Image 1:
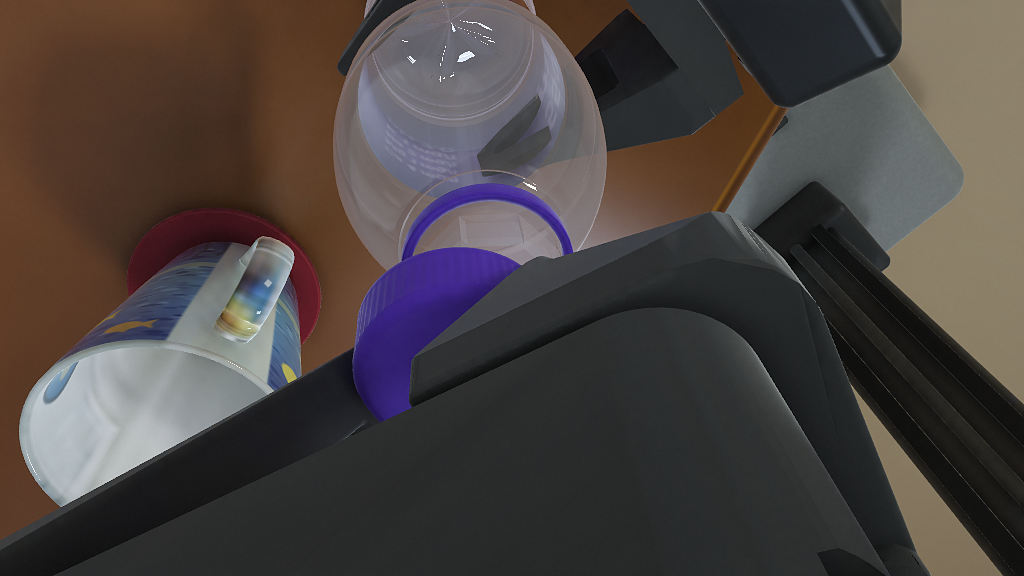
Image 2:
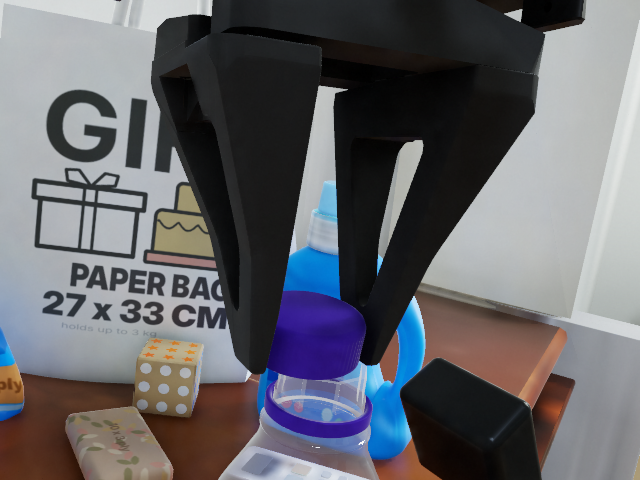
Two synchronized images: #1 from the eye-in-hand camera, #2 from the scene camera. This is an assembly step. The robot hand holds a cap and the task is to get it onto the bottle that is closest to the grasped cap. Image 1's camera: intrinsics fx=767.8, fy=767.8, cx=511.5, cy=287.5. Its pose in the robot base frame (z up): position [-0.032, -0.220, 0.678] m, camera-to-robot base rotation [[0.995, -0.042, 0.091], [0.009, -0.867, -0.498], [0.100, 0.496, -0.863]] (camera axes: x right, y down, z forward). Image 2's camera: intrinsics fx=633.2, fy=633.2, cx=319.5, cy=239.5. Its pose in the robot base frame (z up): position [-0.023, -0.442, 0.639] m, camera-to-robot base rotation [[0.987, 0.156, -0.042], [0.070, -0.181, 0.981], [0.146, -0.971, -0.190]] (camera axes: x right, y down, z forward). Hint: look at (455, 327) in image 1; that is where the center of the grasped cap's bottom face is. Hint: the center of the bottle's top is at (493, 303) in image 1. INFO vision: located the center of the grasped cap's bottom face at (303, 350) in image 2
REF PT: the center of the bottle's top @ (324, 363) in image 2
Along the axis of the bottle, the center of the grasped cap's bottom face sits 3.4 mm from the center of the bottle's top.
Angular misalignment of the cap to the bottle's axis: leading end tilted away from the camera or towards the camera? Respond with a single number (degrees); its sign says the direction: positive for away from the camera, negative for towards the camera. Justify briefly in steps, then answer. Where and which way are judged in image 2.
If it were straight, the cap would be seen about 69° from end-on
It's seen about 62° from end-on
Its rear end leans 69 - 62 = 7° towards the camera, so its leading end points away from the camera
=> 7

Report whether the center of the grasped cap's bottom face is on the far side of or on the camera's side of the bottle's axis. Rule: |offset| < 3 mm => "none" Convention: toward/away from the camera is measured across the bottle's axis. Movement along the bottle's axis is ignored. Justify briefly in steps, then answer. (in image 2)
Image 2: leading end at (303, 350), bottle at (324, 363)
Image 1: leading end at (455, 327), bottle at (493, 303)
Let g be the gap along the axis, d the offset away from image 2's camera, and s the offset to the right in image 2
s ≈ -6.0 mm
In image 2 it looks 2.4 mm out along the axis: 0.93 g + 0.37 d + 0.01 s = 2.4
In image 1 it looks 2.8 mm out along the axis: 0.52 g - 0.85 d + 0.09 s = 2.8
Solving: g = 3.4 mm, d = -1.9 mm
=> none

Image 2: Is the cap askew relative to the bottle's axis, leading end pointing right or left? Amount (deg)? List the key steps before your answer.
Leading end at (303, 350)
10 mm back along its center line: (309, 316)
If it were straight, that would be at (308, 314)
The difference has a component of 0.7 px right
At about 3.86 px/mm, that's 0.7 / 3.86 = 0.2 mm
Its rear end leans asin(0.2 / 10) = 1° that way, so its leading end points left
=> 1° left

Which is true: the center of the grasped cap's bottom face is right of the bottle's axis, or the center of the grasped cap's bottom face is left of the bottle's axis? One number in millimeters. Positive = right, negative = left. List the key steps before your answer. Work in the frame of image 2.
Leading end at (303, 350), bottle at (324, 363)
Gap along the axis ≈ 3.4 mm
Pushed straight on, it lands at (301, 362)
Its miss has a component of 22.8 px left
Scale that way ≈ 3.77 px/mm
Offset = 22.8 / 3.77 = 6.0 mm
=> -6.0

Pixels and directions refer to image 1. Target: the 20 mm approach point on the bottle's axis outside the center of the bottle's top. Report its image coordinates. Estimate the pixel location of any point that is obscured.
(504, 379)

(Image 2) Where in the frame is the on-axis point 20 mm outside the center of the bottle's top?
(335, 292)

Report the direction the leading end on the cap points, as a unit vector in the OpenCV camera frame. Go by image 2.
[-0.16, 0.94, 0.30]

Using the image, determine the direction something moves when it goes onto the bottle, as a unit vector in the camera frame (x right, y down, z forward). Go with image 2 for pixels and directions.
[-0.15, 0.97, 0.19]

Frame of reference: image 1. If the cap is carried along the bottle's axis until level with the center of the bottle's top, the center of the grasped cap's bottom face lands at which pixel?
(454, 315)
